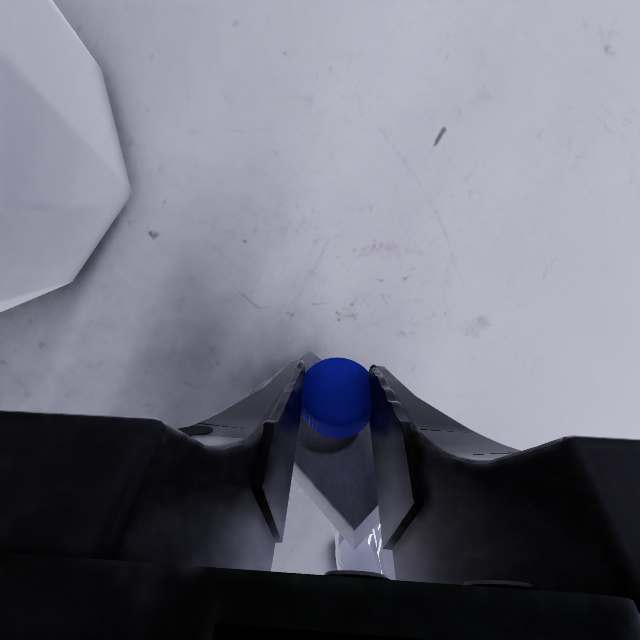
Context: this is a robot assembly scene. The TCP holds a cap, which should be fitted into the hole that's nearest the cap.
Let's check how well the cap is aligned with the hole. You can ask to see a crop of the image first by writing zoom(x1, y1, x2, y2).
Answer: zoom(240, 340, 430, 530)
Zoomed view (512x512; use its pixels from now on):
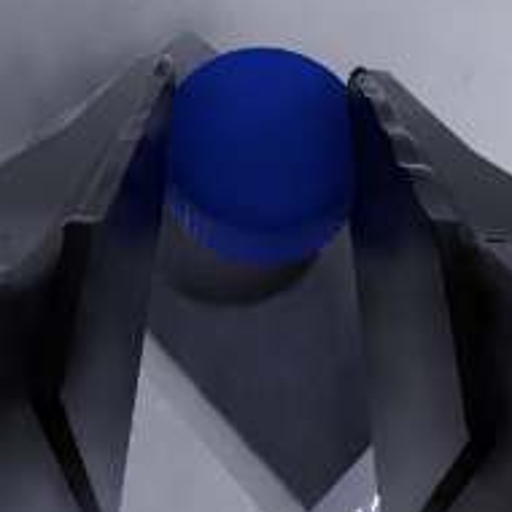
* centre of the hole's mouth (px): (231,216)
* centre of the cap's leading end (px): (261,168)
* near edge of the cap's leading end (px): (270,265)
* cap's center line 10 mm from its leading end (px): (263,136)
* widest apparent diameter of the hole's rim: 188 px
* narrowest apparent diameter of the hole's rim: 164 px
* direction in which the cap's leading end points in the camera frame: [0.00, 0.65, 0.76]
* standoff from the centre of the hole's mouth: 23.7 mm
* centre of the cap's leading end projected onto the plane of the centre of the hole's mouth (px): (267,249)
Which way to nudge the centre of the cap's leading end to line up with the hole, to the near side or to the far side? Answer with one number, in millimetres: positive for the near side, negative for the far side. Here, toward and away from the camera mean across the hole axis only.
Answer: -7.1
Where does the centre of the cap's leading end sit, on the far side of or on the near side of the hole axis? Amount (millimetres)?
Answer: near side, 7.1 mm
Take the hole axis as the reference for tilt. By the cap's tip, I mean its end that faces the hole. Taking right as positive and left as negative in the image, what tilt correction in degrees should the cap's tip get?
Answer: 3°
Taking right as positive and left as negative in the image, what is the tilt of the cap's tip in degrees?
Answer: -3°
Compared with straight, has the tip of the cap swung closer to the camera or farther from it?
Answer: farther
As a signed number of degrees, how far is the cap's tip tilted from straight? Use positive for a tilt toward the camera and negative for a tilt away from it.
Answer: -8°
